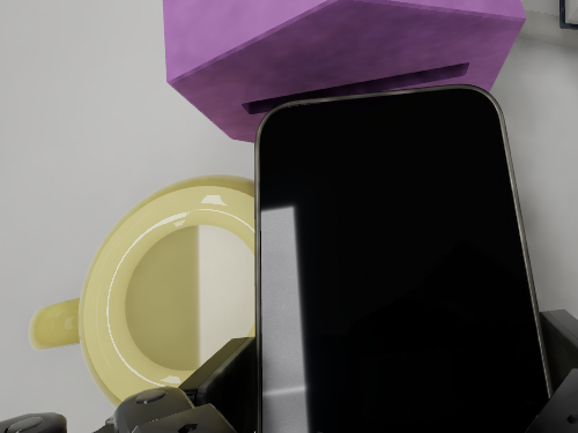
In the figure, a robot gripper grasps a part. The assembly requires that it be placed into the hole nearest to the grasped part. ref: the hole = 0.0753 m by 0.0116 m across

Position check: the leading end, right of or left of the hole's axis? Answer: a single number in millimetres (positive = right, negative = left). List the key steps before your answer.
Leading end at (376, 96), hole at (357, 89)
Gap along the axis ≈ 8.4 mm
Pushed straight in, it lands at (371, 71)
Its miss has a component of 17.0 px right
Scale that way ≈ 3.11 px/mm
Offset = 17.0 / 3.11 = 5.5 mm
Final answer: 5.5

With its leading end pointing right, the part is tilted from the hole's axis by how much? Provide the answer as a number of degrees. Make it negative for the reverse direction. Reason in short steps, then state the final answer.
Leading end at (376, 96)
50 mm back along its center line: (392, 267)
If it were straight, that would be at (409, 264)
The difference has a component of 17.7 px left
At about 3.67 px/mm, that's 17.7 / 3.67 = 4.8 mm
Its back end leans asin(4.8 / 50) = 6° that way, so its leading end points right
Final answer: 6

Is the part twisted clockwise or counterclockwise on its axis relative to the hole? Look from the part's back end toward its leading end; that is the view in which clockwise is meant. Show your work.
Across its leading end, its midline runs from (278, 106) to (474, 86)
Matched to the hole, that would run from (278, 105) to (474, 87)
So it's rolled about 2° counterclockwise
Final answer: Counterclockwise

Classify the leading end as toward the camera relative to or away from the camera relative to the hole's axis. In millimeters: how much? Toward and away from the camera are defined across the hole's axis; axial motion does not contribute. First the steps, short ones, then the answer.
Leading end at (376, 96), hole at (357, 89)
Gap along the axis ≈ 8.4 mm
Pushed straight in, it lands at (371, 71)
Its miss has a component of 14.9 px toward the camera
Scale that way ≈ 1.16 px/mm
Offset = 14.9 / 1.16 = 12.8 mm
Final answer: Toward, 12.8 mm
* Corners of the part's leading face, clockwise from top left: (274, 101), (476, 80), (472, 91), (282, 110)
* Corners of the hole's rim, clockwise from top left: (240, 103), (469, 62), (465, 75), (249, 114)
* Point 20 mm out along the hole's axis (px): (368, 146)
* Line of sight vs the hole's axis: 69°
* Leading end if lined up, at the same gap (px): (362, 112)
